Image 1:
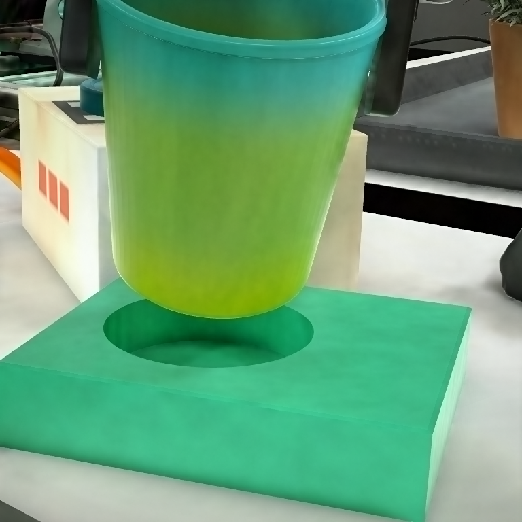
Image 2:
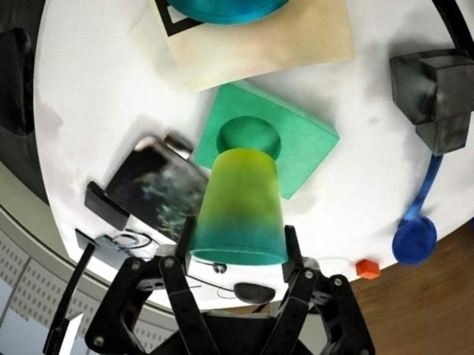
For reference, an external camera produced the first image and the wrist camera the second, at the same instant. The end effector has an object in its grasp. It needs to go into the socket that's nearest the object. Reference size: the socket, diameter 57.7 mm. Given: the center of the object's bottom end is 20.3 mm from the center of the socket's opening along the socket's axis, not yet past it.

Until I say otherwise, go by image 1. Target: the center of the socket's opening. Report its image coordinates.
(209, 326)

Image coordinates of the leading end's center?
(211, 264)

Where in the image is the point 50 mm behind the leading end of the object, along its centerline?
(230, 89)

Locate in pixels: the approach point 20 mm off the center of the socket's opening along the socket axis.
(210, 257)

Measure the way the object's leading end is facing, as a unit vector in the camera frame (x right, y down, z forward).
[-0.12, 0.83, 0.55]

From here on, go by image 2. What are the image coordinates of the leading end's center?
(245, 166)

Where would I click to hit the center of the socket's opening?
(248, 145)

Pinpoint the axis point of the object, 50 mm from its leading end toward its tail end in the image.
(240, 225)

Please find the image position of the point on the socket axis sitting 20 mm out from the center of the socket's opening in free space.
(245, 159)

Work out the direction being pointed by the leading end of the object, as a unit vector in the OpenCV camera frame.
[0.08, -0.85, 0.51]

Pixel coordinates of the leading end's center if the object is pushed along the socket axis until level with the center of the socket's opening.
(247, 152)

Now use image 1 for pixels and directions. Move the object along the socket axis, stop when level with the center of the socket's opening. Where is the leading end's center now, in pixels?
(209, 336)

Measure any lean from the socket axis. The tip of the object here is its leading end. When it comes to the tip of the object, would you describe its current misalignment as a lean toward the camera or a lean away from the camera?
Away

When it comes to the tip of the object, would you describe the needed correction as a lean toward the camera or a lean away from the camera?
Toward

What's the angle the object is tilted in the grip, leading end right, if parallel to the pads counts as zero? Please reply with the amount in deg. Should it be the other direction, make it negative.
0

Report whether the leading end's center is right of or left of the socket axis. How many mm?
Right, 0.2 mm

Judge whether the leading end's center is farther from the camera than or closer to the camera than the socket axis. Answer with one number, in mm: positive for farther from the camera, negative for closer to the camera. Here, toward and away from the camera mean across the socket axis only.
-7.4

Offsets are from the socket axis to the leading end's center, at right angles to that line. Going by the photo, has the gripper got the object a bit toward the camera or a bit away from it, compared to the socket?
A bit toward the camera, 7.4 mm.

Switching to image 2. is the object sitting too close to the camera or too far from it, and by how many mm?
too far from the camera, 7.3 mm

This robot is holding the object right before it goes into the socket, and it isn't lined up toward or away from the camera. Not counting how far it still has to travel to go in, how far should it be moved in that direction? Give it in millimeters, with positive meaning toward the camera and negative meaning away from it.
+7.3 mm
